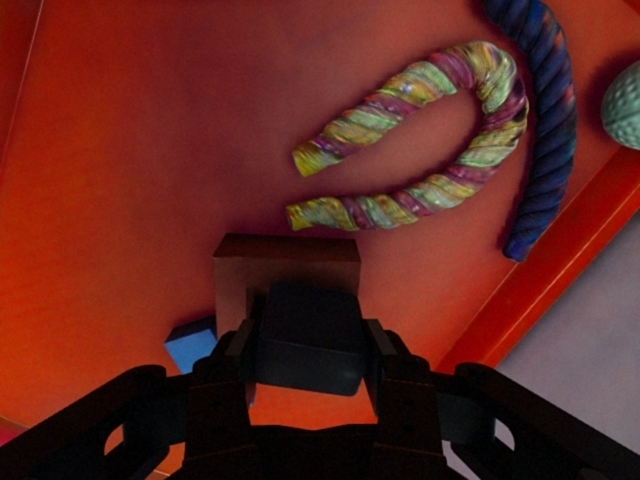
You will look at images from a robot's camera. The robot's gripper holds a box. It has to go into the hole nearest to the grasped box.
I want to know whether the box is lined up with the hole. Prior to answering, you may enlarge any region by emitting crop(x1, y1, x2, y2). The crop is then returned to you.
crop(210, 200, 430, 420)
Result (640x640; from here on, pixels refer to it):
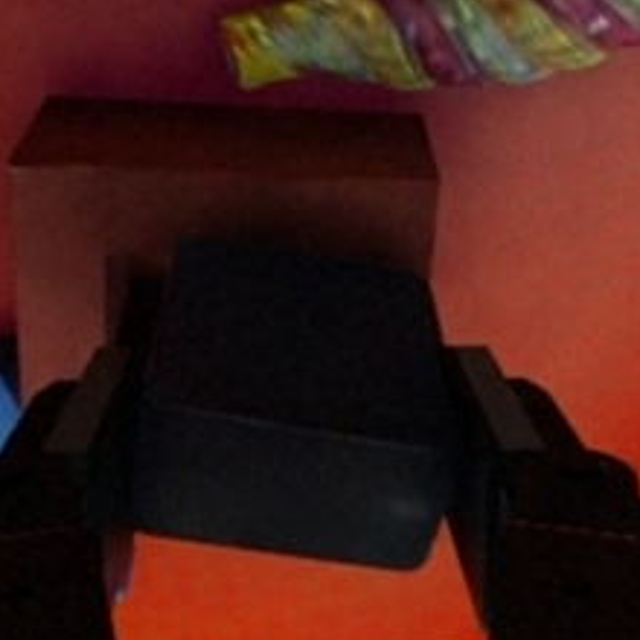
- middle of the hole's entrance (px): (231, 319)
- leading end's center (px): (291, 308)
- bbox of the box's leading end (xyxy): [161, 230, 424, 381]
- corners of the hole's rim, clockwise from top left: (102, 252), (362, 263), (352, 382), (105, 372)
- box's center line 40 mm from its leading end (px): (292, 478)
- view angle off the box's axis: 33°
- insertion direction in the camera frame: [-0.02, -0.38, 0.93]
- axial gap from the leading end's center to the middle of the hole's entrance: 2 mm
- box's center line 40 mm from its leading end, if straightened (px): (288, 475)
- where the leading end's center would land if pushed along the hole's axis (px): (291, 300)
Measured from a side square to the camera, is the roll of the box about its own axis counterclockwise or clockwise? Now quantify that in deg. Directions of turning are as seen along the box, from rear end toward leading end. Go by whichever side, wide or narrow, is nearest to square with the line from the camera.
clockwise, 11°
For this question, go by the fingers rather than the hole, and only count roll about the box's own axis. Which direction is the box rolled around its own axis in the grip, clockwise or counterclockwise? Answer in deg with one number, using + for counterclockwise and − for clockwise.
-11
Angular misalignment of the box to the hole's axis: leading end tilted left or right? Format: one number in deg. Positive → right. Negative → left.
-1
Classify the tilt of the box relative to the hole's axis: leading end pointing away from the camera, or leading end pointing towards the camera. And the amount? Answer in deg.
towards, 1°
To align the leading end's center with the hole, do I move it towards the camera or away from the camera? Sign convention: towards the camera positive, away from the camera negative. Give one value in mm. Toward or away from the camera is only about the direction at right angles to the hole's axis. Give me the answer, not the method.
-4
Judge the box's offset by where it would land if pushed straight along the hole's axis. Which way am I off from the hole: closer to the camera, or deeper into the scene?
Closer to the camera.
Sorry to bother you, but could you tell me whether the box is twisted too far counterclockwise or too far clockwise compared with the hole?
Clockwise
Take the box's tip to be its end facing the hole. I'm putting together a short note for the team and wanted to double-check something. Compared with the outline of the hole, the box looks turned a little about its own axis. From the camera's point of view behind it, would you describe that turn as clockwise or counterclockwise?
Clockwise
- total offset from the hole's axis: 11 mm
